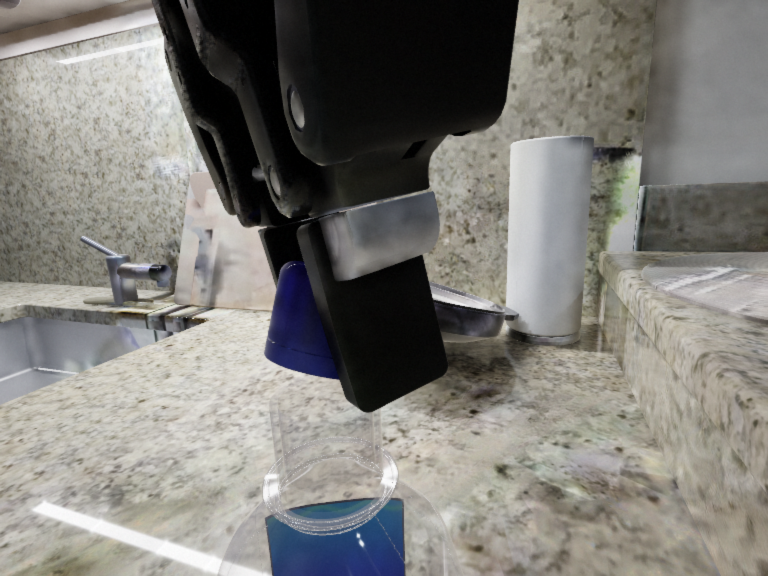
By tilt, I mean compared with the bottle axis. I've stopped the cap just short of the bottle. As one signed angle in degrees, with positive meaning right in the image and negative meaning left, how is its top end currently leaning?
14°
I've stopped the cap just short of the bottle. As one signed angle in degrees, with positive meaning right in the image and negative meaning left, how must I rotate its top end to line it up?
-14°
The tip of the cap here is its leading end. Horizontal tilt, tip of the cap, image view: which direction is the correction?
Right
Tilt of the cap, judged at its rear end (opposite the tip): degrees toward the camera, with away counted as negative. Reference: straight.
-11°
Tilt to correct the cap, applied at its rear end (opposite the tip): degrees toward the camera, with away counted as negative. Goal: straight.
11°
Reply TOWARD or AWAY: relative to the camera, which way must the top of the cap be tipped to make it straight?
TOWARD
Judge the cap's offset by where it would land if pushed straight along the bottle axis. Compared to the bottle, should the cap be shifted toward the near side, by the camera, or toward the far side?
Toward the near side, 3.2 mm.
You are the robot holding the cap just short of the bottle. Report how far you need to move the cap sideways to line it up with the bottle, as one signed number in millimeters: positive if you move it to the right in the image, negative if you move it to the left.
-2.0 mm
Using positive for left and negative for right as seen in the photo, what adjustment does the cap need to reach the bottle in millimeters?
+2.0 mm
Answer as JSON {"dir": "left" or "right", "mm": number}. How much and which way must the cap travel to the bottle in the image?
{"dir": "left", "mm": 2.0}
